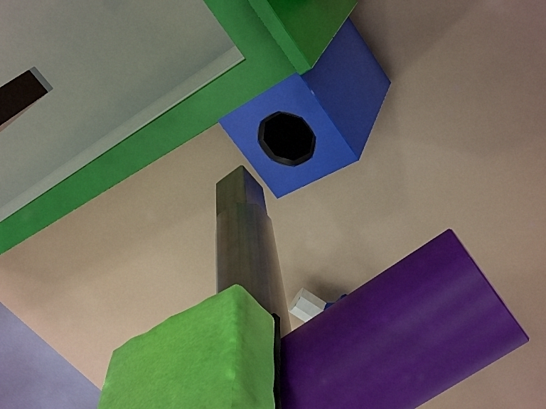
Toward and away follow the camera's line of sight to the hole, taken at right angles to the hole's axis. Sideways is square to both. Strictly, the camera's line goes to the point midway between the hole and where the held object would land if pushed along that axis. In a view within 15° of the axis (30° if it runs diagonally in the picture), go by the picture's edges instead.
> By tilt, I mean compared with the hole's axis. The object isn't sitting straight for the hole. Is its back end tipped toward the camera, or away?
Toward

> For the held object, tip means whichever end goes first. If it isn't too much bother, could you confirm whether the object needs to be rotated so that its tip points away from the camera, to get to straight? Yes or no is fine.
No

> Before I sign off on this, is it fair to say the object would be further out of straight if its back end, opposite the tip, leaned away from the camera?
No

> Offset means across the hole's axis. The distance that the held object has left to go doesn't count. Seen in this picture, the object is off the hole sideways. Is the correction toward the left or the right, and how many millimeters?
Toward the right, 4.2 mm

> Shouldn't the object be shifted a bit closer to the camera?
Yes

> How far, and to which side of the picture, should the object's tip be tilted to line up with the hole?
16° to the right

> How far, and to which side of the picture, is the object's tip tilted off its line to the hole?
16° to the left
